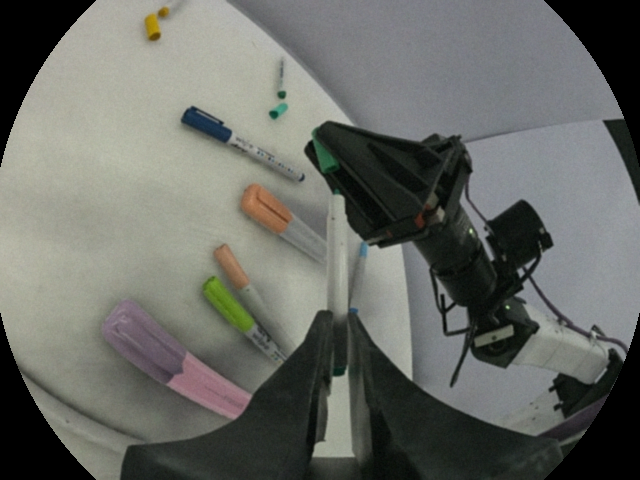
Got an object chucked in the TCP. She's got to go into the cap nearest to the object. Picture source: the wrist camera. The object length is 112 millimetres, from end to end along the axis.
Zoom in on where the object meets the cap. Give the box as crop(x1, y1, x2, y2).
crop(280, 150, 400, 270)
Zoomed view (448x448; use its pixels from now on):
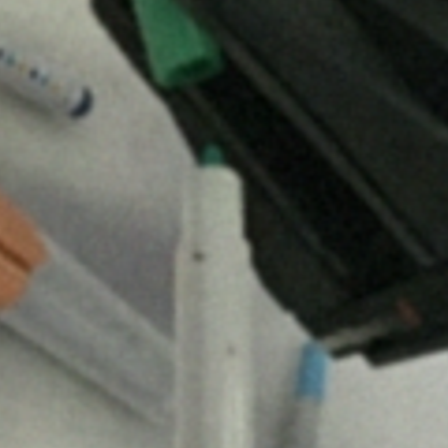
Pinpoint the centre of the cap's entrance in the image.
x=190, y=71
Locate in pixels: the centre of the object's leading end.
x=211, y=145
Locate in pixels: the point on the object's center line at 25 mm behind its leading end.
x=214, y=282
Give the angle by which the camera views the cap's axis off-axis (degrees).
69
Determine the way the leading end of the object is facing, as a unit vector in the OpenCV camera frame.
[0.01, -0.96, 0.28]
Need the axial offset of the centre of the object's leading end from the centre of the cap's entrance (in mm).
14
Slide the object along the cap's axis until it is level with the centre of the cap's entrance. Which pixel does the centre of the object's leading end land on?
x=191, y=75
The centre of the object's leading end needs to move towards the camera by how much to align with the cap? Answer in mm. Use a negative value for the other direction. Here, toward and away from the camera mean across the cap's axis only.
2
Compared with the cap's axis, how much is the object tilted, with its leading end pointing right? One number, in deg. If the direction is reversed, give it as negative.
13
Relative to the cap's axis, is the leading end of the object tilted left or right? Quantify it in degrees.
13° right
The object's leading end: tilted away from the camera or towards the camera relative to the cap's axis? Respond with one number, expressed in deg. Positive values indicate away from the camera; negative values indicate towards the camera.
14
